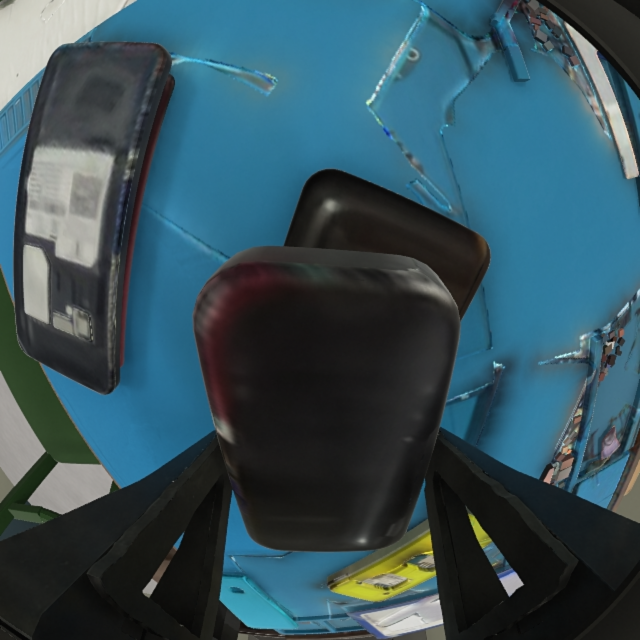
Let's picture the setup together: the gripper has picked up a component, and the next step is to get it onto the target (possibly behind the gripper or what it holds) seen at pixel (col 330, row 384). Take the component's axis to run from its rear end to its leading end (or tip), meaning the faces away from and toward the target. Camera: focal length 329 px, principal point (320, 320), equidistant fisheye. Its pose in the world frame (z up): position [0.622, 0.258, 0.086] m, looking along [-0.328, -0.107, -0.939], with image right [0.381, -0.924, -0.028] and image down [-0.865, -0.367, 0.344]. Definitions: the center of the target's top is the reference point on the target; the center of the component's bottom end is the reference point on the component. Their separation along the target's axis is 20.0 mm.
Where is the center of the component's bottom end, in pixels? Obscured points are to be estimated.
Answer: (334, 437)

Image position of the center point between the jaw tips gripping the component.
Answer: (328, 448)

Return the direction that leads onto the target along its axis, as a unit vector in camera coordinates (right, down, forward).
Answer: [0.03, -0.34, 0.94]

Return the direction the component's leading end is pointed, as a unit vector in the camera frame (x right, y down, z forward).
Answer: [0.01, -0.47, 0.88]

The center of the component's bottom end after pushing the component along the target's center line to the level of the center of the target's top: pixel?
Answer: (333, 402)

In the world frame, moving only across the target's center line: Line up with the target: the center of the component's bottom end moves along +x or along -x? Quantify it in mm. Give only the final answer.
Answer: 6 mm +x

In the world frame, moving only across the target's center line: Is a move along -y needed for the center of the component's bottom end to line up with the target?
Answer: No

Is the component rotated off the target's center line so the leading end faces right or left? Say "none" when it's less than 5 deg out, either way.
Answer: none

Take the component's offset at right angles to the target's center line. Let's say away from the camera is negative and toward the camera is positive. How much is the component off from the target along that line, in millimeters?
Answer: -7 mm

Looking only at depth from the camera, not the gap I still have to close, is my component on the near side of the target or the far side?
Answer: It's on the far side.

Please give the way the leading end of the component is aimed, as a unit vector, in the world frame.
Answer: [0.12, 0.07, -0.99]

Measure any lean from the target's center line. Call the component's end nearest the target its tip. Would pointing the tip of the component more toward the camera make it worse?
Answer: Yes

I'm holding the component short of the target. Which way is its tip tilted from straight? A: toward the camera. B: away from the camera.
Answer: A

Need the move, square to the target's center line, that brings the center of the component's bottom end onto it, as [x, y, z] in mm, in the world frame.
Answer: [6.4, 4.1, 0.0]

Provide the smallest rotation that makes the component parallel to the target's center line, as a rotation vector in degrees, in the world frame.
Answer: [-4, 7, 0]

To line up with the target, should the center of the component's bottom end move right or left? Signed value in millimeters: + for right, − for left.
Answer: -1

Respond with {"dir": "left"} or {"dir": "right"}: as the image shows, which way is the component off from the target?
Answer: {"dir": "right"}
